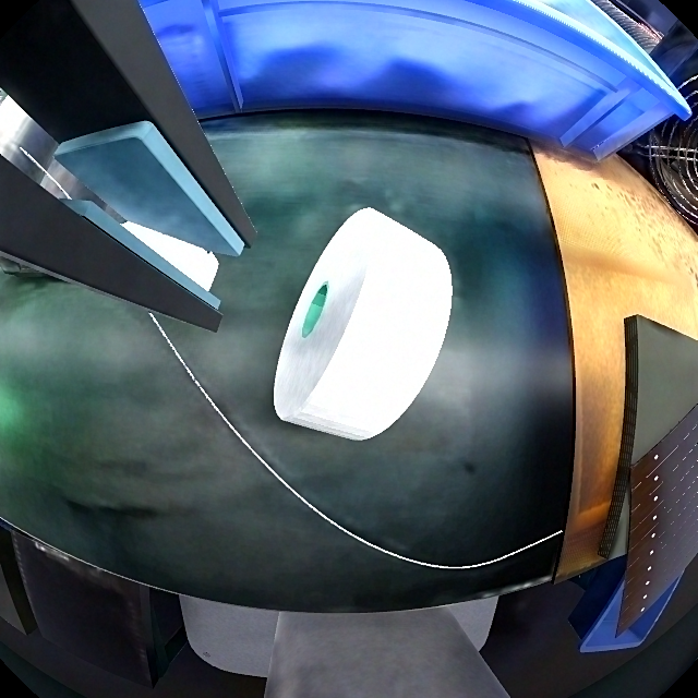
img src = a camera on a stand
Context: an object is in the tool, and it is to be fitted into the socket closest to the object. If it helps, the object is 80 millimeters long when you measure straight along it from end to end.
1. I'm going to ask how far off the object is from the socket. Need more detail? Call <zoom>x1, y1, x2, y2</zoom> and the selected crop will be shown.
<zoom>160, 200, 370, 410</zoom>
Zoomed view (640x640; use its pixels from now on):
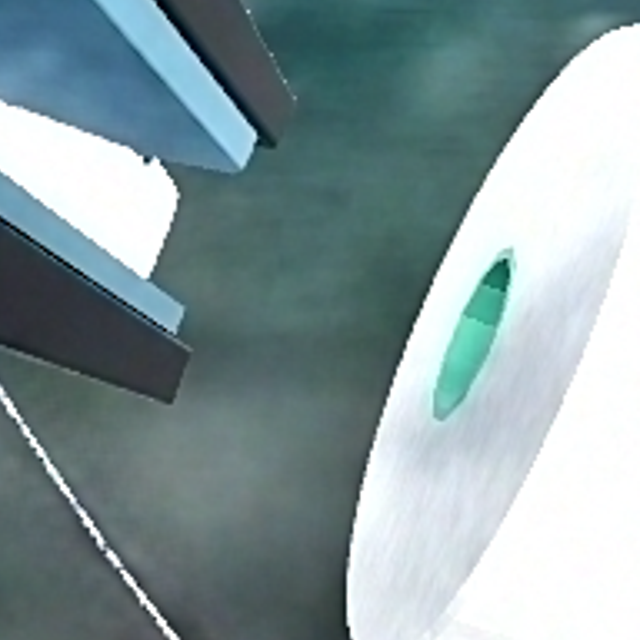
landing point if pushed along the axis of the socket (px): (464, 364)
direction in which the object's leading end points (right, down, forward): [0.88, 0.33, 0.35]
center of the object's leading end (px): (157, 241)
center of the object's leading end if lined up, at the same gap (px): (172, 211)
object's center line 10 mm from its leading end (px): (44, 198)
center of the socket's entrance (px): (472, 333)
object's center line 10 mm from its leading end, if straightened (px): (44, 197)
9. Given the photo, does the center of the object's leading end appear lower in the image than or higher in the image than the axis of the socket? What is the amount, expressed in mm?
lower, 2.6 mm
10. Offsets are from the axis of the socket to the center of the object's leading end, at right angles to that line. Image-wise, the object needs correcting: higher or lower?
Higher
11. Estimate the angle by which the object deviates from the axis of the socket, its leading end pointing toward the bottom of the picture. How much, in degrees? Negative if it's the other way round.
-1
